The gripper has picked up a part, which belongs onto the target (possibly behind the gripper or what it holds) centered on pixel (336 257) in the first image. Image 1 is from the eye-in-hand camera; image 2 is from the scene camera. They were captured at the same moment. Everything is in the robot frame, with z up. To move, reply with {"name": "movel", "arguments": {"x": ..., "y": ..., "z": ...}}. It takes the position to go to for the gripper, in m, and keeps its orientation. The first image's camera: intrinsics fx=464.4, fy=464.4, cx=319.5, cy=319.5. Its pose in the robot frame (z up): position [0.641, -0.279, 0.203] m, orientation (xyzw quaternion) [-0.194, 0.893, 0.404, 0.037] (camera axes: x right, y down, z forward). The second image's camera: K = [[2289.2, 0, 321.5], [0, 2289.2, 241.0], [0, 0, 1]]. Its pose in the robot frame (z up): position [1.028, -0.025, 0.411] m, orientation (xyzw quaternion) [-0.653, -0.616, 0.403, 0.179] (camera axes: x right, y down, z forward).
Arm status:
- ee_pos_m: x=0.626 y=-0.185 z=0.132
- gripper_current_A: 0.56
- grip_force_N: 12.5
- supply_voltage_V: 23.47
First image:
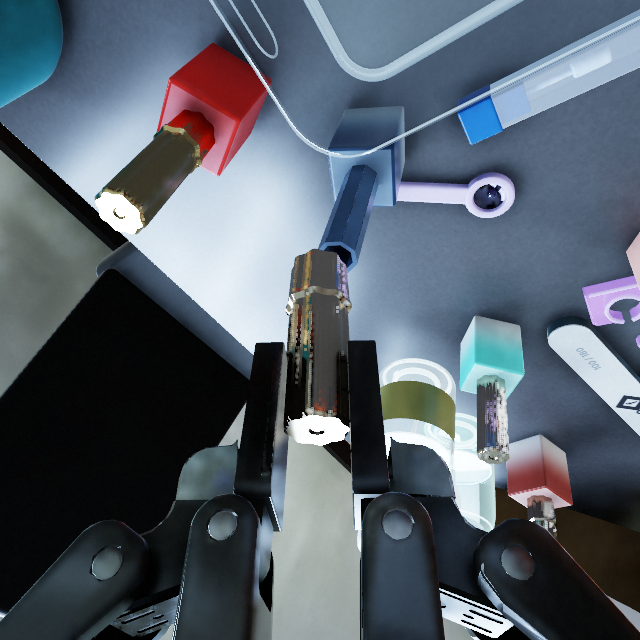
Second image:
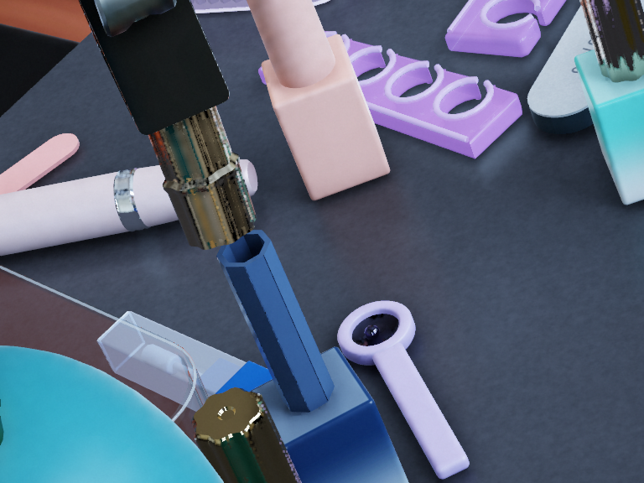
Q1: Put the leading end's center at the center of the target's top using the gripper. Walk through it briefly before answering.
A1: Now at x=0.626 y=-0.185 z=0.132
Move by x=-0.004 y=0.001 z=-0.010
x: 0.626 - 0.004 = 0.622
y: -0.185 + 0.001 = -0.184
z: 0.132 - 0.010 = 0.122
So: {"name": "movel", "arguments": {"x": 0.622, "y": -0.184, "z": 0.122}}
